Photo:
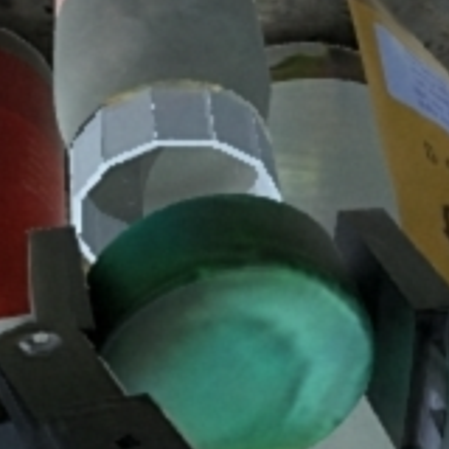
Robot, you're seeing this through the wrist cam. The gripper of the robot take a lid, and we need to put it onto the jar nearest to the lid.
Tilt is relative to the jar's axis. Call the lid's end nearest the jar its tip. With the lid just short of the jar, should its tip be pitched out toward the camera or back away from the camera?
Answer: Out toward the camera
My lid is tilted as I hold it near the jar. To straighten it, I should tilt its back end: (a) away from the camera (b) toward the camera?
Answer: a
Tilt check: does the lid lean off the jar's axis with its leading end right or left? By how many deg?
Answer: 5 degrees left
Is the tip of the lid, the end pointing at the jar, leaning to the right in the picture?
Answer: No
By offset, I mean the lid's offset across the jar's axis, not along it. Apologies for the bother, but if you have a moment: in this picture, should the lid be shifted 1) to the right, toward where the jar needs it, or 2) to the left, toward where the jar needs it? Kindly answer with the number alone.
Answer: 2
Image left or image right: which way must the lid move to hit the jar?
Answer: Image left
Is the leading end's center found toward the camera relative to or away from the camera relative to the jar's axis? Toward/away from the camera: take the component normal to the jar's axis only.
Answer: Toward
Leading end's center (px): (208, 307)
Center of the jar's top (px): (174, 219)
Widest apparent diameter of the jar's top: 211 px
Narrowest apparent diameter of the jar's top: 148 px
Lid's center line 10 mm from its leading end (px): (220, 349)
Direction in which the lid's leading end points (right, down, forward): [-0.05, -0.65, 0.76]
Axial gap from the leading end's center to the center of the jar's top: 27.2 mm
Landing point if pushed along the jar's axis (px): (192, 185)
